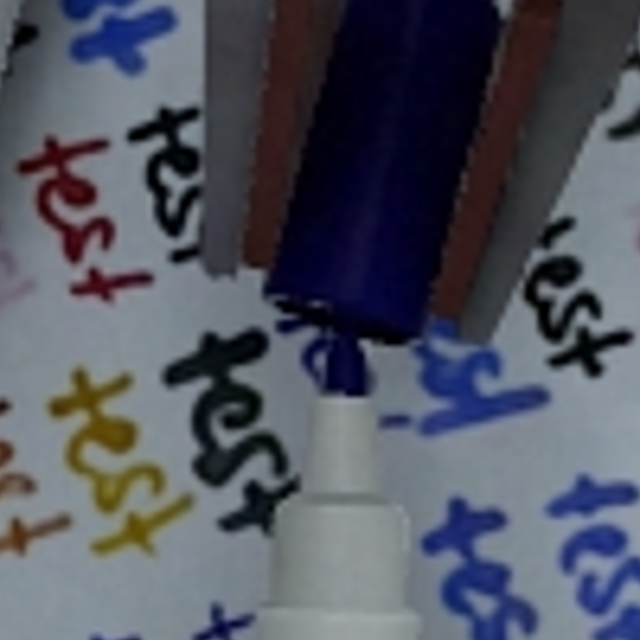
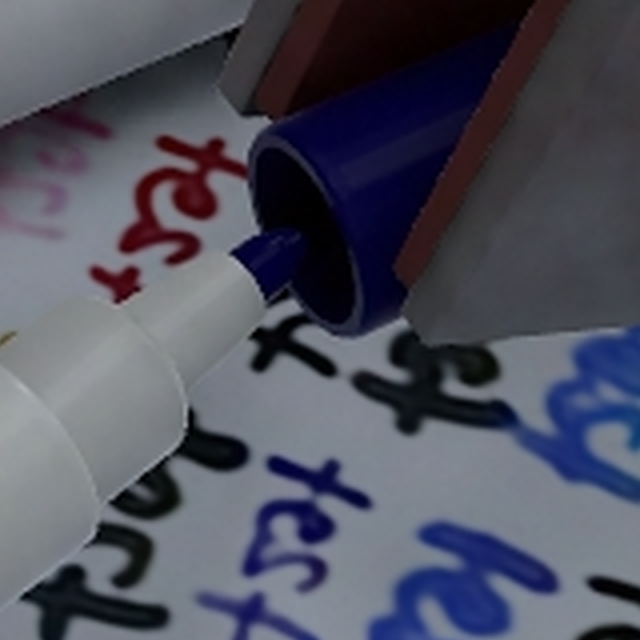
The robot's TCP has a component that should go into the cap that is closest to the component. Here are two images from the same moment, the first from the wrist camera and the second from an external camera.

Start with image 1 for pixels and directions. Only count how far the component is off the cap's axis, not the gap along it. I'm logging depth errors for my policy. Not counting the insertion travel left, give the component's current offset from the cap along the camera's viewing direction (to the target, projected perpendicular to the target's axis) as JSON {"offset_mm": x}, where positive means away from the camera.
{"offset_mm": -1.0}

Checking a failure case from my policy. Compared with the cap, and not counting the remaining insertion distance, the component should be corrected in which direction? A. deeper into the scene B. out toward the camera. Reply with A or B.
A

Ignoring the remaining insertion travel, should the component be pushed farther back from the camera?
Yes.

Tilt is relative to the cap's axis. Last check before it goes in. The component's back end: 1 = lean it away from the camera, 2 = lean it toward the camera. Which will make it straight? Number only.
2

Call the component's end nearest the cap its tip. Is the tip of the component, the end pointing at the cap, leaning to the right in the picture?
No

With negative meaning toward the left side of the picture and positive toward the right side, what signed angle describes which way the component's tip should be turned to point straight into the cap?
+12.8°
